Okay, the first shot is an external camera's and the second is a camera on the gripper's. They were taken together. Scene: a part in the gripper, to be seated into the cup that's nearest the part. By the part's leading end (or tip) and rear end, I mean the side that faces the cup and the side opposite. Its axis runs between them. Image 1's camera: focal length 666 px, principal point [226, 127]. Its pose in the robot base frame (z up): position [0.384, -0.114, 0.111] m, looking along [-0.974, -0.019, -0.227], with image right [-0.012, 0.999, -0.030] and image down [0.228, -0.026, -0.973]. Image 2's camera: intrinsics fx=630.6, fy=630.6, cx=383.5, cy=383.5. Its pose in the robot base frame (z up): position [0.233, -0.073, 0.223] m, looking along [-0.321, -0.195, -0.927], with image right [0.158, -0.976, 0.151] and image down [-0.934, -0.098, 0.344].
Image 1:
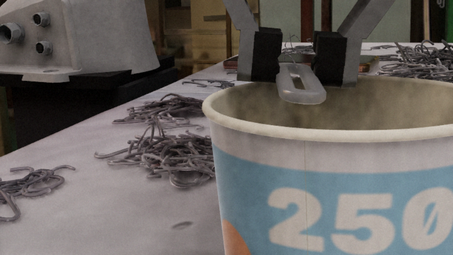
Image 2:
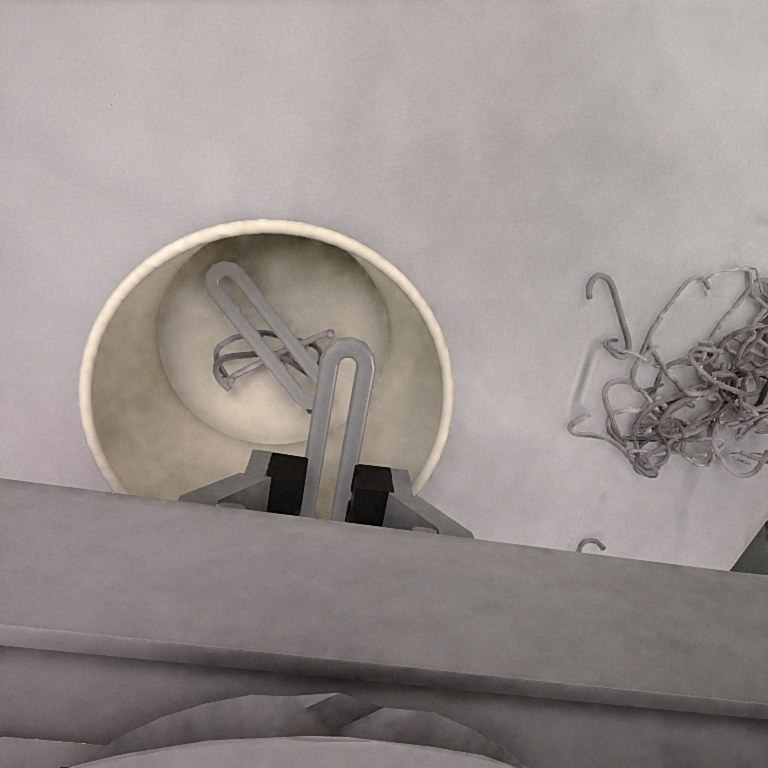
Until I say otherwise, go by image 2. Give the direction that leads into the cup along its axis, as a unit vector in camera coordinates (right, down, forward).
[-0.15, -0.34, 0.93]
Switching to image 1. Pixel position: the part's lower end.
[296, 86]
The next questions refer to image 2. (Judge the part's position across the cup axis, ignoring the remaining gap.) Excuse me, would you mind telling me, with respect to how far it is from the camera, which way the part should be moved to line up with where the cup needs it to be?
Nearer the camera
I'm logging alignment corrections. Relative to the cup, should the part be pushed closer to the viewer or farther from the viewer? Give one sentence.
It should be pushed closer to the viewer.
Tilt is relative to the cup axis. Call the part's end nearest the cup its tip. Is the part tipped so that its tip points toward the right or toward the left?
Its tip points toward the right.
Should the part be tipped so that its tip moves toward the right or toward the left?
Its tip should move toward the left.
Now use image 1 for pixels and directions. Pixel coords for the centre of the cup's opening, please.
[348, 97]
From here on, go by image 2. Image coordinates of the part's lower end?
[333, 445]
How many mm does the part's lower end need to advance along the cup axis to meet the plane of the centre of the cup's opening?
3 mm
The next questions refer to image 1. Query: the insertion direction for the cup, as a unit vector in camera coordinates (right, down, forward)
[0.03, 0.97, 0.23]
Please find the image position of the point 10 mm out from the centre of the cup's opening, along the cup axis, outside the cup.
[348, 67]
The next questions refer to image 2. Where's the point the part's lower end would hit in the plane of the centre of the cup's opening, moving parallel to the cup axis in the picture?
[333, 440]
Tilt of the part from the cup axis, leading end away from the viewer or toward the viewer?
away
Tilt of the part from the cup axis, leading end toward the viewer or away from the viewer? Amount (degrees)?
away, 2 degrees
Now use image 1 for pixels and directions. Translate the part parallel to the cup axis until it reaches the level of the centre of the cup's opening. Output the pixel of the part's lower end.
[296, 95]
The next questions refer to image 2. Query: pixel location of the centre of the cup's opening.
[274, 410]
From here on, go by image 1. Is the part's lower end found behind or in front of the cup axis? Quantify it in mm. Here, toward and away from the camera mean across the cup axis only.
behind, 5 mm
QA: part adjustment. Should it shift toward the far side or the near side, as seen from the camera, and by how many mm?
Near side, 5 mm
